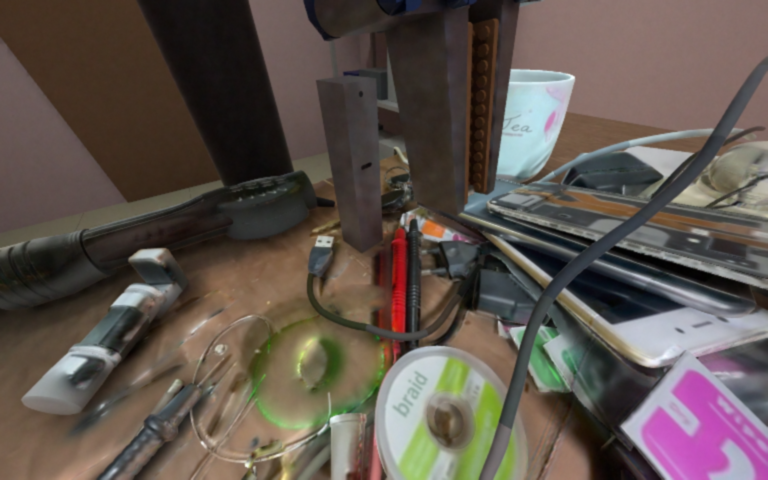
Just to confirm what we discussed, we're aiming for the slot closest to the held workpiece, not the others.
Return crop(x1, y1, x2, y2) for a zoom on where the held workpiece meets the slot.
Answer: crop(340, 110, 440, 210)
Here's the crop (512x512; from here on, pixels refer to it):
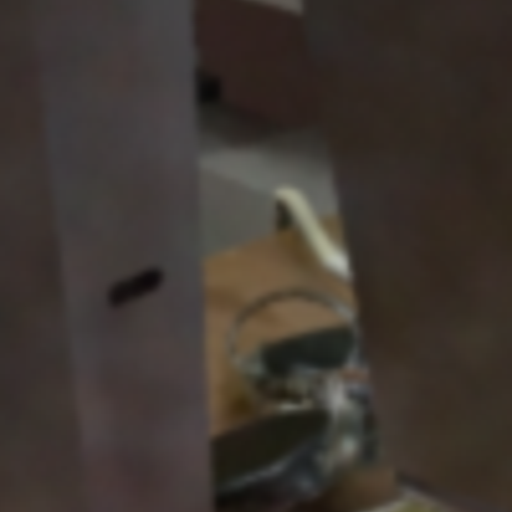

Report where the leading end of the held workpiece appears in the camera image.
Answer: (359, 368)

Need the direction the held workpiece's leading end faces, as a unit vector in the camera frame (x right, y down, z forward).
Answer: [-0.67, -0.25, 0.70]

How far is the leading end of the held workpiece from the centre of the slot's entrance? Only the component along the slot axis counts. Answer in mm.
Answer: 34 mm

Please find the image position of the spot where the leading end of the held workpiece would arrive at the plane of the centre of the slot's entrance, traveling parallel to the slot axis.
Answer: (121, 273)

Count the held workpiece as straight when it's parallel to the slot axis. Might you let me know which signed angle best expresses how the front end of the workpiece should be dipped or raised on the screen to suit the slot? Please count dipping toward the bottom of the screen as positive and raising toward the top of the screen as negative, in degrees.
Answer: -11°

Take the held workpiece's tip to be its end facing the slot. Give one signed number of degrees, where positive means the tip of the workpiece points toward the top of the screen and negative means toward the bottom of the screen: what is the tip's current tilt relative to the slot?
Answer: -11

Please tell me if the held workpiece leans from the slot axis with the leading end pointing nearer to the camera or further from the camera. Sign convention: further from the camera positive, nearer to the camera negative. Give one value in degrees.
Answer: 8
